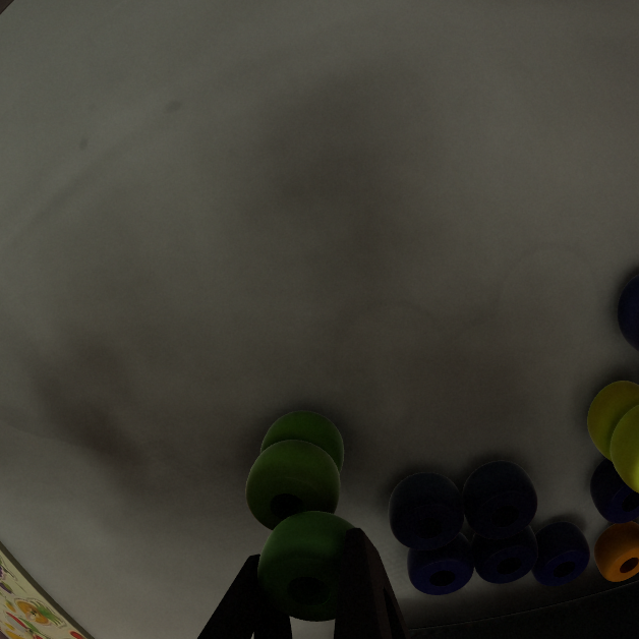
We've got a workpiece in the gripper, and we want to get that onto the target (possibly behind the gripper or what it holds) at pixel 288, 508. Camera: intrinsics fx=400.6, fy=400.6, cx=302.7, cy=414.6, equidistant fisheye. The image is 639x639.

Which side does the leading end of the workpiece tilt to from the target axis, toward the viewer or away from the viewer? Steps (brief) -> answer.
Leading end at [319, 545]
10 mm back along its center line: [314, 569]
If it were straight, that would be at [314, 572]
The difference has a component of 2.8 px toward the viewer
At about 2.37 px/mm, that's 2.8 / 2.37 = 1.2 mm
Its rear end leans asin(1.2 / 10) = 7° that way, so its leading end points away from the viewer
So: Away

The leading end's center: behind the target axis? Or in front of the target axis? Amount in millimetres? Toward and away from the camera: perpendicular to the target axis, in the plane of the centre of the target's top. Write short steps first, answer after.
Leading end at [319, 545], target at [288, 508]
Gap along the axis ≈ 8.6 mm
Pushed straight on, it lands at [323, 524]
Its miss has a component of 8.7 px away from the viewer
Scale that way ≈ 2.45 px/mm
Offset = 8.7 / 2.45 = 3.6 mm
So: 3.6 mm behind

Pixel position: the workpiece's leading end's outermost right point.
[364, 555]

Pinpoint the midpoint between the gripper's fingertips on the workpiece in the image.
[311, 553]

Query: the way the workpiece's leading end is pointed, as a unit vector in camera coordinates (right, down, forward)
[0.17, -0.36, 0.92]
